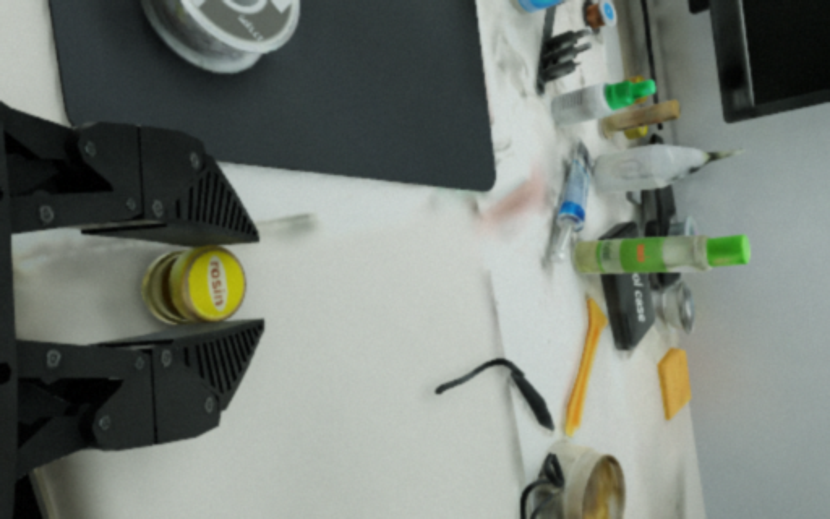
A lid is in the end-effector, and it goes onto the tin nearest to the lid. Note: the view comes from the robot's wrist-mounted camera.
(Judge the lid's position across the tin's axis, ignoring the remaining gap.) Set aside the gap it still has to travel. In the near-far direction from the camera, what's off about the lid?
It's too far from the camera.
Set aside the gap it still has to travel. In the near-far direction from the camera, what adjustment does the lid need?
Move it nearer the camera.
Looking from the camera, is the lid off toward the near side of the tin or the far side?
Far side
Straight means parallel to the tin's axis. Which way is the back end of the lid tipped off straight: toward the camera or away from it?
The back end is tipped away from the camera.
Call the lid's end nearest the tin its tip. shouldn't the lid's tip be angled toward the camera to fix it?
no
